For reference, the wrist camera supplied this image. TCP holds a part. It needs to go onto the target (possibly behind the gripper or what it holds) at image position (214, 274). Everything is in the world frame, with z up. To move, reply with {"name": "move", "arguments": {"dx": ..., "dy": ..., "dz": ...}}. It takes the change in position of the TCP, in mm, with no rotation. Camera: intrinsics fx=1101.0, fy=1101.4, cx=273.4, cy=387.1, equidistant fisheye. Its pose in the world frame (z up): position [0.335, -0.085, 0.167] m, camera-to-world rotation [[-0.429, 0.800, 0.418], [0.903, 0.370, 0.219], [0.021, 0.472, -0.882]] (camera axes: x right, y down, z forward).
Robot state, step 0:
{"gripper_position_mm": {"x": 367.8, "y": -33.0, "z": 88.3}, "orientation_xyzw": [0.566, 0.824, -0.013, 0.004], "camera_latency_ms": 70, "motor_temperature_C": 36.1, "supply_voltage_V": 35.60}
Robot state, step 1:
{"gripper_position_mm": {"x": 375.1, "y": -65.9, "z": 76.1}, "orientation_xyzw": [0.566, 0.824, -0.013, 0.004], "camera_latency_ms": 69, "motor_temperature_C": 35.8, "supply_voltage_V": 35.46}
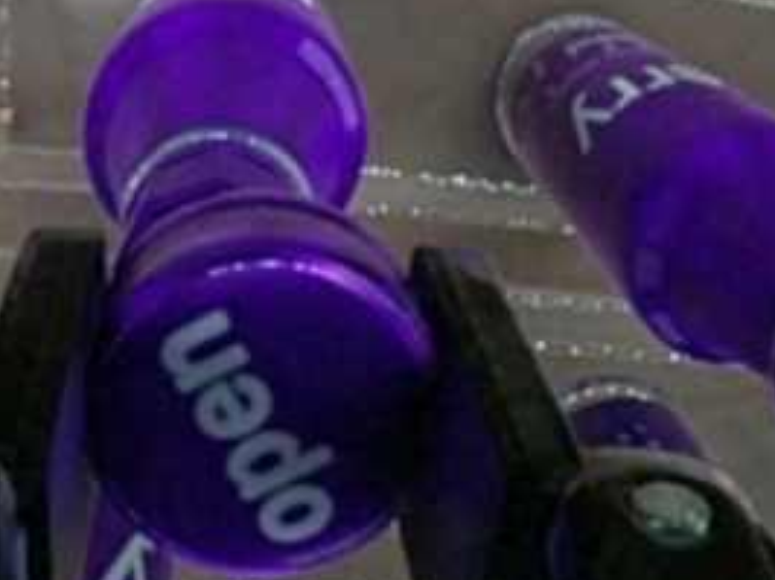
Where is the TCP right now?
{"x": 375.1, "y": -65.9, "z": 76.1}

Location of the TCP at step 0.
{"x": 367.8, "y": -33.0, "z": 88.3}

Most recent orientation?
[0.566, 0.824, -0.013, 0.004]

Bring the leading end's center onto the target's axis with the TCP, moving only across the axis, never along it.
{"name": "move", "arguments": {"dx": 7.4, "dy": -2.0, "dz": 0.0}}

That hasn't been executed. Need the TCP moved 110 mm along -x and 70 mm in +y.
{"name": "move", "arguments": {"dx": -110.0, "dy": 70.0, "dz": 0.0}}
